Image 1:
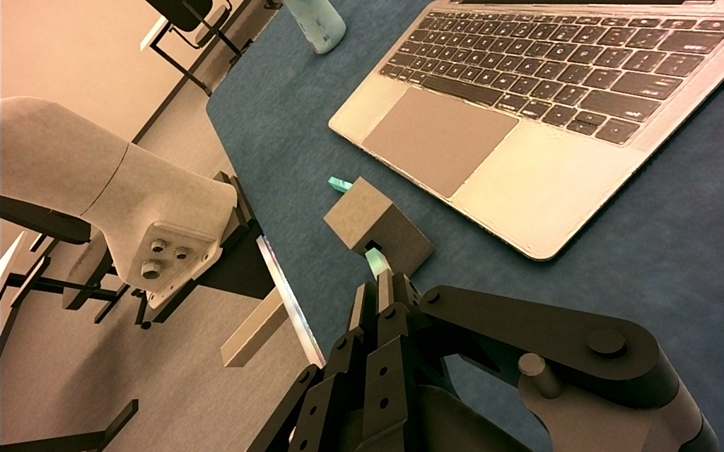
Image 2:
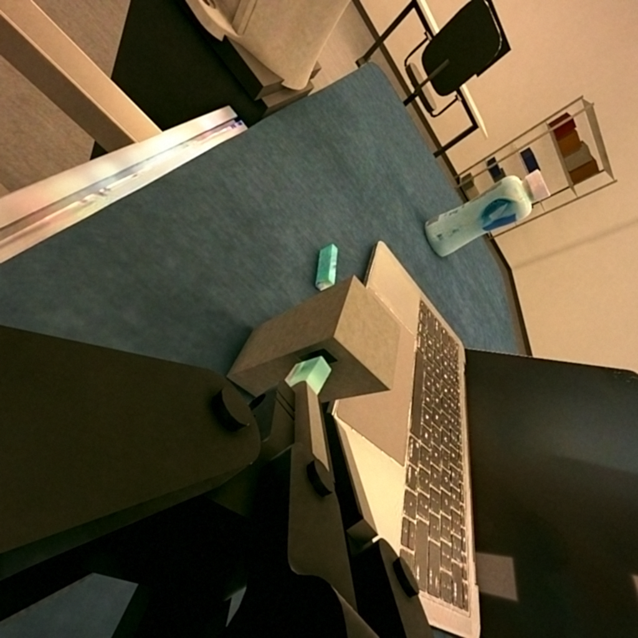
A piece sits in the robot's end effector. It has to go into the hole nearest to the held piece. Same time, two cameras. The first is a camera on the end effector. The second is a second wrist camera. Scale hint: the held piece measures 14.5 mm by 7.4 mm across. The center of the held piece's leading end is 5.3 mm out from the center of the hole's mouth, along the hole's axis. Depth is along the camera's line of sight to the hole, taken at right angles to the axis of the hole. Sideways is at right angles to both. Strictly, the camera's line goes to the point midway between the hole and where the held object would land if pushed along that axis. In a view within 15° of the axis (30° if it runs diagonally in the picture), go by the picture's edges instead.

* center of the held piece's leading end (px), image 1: x=374, y=254
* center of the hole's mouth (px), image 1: x=372, y=248
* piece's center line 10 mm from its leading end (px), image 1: x=380, y=266
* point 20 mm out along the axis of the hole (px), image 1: x=391, y=268
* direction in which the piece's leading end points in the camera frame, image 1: [-0.31, -0.68, 0.67]
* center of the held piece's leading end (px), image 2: x=313, y=366
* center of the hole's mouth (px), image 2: x=317, y=359
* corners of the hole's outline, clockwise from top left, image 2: x=297, y=357, x=323, y=348, x=338, y=361, x=311, y=368
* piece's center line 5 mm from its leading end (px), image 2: x=308, y=374
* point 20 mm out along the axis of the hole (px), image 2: x=302, y=401
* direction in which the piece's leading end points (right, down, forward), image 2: [0.39, -0.50, 0.77]
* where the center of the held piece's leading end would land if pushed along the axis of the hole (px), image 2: x=317, y=356
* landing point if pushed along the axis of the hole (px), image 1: x=370, y=249
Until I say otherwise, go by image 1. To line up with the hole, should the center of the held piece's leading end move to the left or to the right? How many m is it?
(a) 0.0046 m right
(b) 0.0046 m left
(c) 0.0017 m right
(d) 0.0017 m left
c
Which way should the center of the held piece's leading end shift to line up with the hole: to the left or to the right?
right
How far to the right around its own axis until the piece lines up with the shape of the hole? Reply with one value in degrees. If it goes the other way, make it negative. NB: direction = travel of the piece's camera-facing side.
-2.9
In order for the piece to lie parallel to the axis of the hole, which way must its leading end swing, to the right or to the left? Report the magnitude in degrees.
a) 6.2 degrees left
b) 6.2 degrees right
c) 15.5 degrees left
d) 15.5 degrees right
c
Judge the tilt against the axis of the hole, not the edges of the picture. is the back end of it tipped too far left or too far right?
left
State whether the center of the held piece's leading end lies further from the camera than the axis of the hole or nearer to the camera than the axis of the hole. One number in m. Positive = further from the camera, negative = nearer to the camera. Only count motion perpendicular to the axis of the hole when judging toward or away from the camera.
-0.0010
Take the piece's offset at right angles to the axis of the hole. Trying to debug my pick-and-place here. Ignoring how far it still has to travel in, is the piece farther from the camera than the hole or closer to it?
Closer
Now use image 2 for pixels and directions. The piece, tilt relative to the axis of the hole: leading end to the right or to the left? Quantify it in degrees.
right, 9.8 degrees
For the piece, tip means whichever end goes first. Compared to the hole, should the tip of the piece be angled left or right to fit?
Left.
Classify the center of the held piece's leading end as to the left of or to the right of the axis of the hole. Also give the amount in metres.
left, 0.0006 m
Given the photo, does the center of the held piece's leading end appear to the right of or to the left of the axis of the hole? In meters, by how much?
left, 0.0006 m
